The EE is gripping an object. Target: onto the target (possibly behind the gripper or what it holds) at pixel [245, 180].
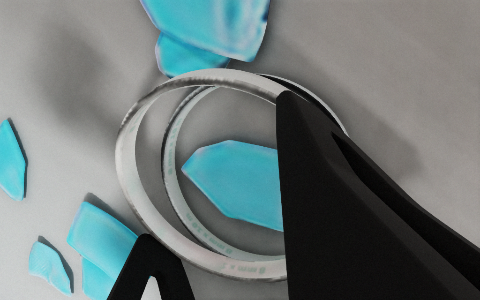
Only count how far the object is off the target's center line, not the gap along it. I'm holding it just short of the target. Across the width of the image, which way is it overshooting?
To the left.
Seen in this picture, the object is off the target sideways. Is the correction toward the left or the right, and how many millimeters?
Toward the right, 2.7 mm
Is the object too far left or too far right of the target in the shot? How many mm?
Left, 2.7 mm
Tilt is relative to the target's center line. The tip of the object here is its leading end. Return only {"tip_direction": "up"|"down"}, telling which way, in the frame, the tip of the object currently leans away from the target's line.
{"tip_direction": "up"}
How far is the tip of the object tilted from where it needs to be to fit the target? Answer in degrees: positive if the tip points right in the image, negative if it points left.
-4.2°
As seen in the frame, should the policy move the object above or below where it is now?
Below
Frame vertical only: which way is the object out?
Toward the top
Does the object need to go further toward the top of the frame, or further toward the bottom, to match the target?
Further toward the bottom
